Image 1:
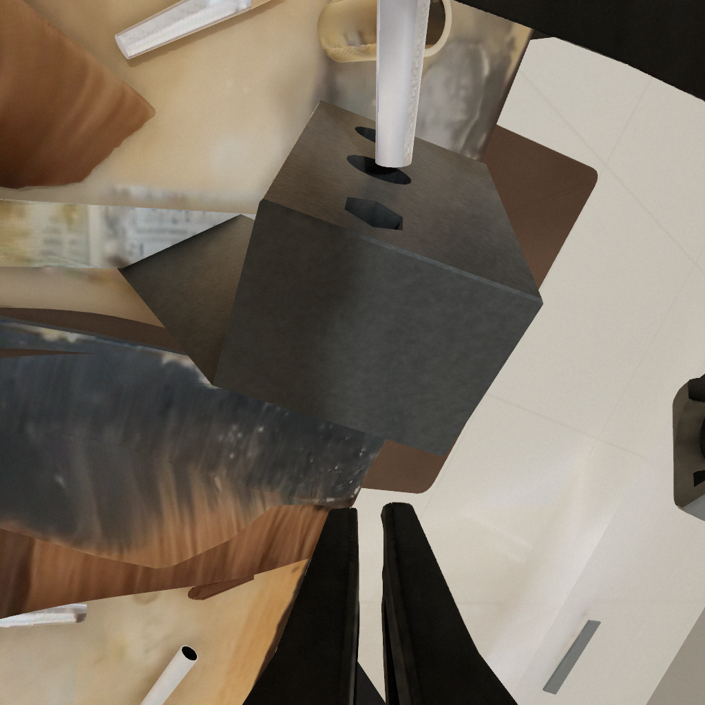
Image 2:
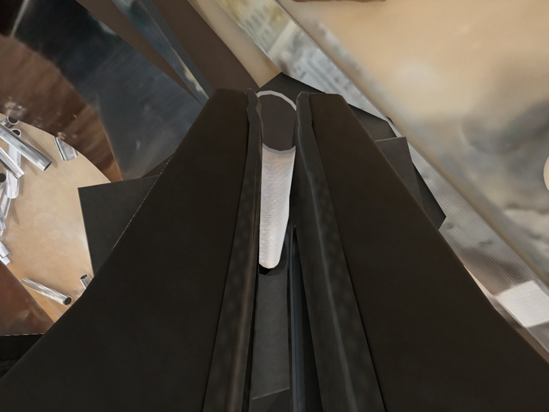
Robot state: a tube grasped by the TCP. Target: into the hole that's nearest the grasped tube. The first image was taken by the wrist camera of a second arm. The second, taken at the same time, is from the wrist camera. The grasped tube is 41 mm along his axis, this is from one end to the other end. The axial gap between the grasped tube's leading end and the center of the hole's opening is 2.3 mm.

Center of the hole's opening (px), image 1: [379, 169]
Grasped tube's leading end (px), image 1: [393, 162]
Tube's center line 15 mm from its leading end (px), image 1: [399, 72]
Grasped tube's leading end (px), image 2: [266, 252]
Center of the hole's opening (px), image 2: [266, 242]
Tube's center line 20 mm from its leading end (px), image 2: [269, 204]
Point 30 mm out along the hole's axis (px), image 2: [325, 219]
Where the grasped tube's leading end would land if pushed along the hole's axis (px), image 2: [263, 253]
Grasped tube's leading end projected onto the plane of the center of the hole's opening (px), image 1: [388, 174]
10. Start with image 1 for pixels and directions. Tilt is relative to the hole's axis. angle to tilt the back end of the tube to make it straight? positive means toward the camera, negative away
-11°
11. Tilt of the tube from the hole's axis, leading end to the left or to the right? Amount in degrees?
17° right
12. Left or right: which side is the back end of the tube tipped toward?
Left
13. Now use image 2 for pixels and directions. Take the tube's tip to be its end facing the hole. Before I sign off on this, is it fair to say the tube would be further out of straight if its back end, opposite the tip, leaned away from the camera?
No
